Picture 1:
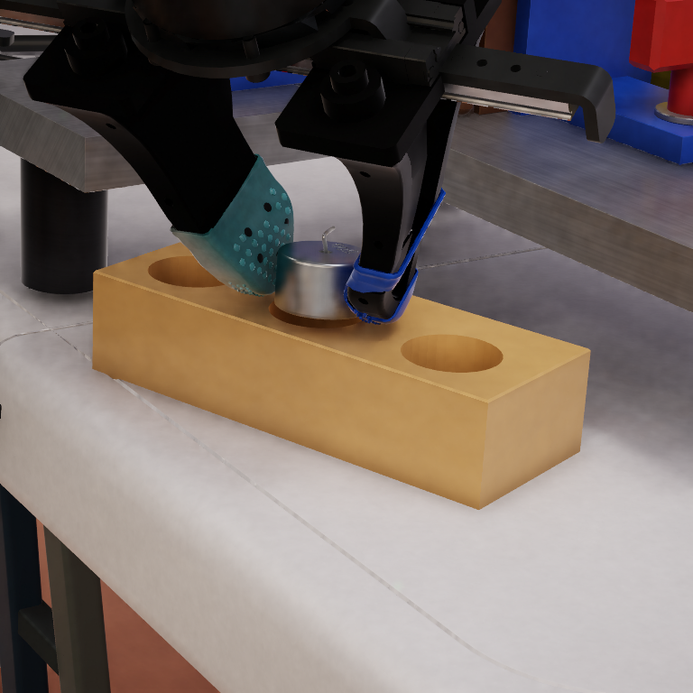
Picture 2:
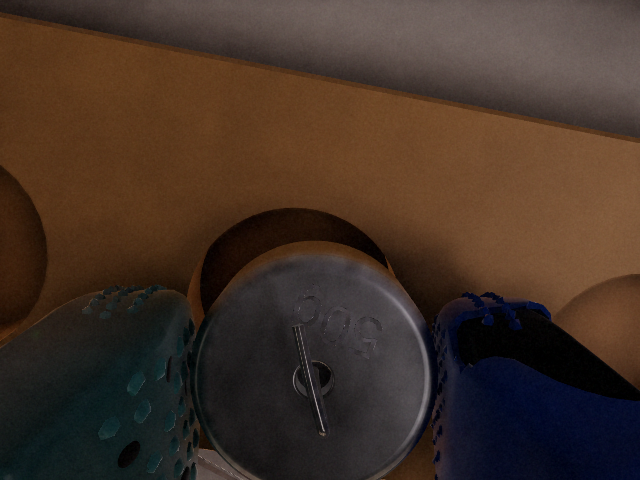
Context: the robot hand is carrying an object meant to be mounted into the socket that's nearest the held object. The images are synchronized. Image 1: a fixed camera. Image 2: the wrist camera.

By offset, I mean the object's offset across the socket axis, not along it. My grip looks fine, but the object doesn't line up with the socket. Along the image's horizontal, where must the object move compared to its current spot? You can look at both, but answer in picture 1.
To the left of it.

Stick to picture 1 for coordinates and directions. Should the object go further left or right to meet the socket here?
left

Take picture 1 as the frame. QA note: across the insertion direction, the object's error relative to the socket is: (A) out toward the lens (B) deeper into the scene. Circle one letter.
A

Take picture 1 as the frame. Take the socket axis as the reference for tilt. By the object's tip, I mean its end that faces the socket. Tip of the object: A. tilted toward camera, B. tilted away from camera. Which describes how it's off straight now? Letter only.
A
